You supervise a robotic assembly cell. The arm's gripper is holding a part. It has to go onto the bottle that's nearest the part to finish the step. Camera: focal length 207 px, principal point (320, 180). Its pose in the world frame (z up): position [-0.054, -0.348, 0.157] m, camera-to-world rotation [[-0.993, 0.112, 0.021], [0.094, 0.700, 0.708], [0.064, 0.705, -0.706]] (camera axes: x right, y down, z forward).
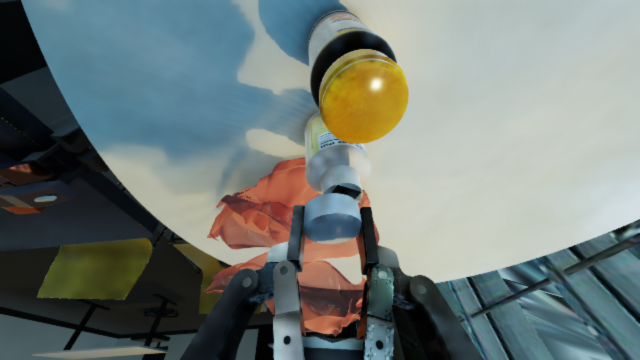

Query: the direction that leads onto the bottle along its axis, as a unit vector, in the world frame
[0.00, 0.00, -1.00]
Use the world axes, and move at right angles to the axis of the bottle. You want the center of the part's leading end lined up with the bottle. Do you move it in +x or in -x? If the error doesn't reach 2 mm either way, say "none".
-x
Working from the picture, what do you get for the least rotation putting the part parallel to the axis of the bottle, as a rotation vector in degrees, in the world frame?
[1, -1, 0]
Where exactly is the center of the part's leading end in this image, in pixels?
(331, 211)
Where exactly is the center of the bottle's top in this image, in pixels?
(342, 197)
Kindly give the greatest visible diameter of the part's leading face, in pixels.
55 px
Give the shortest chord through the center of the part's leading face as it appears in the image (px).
32 px
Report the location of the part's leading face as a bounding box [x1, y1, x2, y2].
[303, 193, 358, 225]
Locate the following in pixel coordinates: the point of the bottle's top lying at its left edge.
(322, 200)
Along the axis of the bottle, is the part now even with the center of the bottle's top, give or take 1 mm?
no
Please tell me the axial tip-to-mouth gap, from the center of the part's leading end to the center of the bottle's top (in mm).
13 mm
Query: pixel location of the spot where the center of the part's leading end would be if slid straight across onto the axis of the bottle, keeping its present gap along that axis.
(345, 210)
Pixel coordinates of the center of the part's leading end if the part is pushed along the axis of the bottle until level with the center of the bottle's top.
(329, 197)
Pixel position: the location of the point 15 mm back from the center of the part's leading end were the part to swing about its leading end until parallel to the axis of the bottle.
(333, 229)
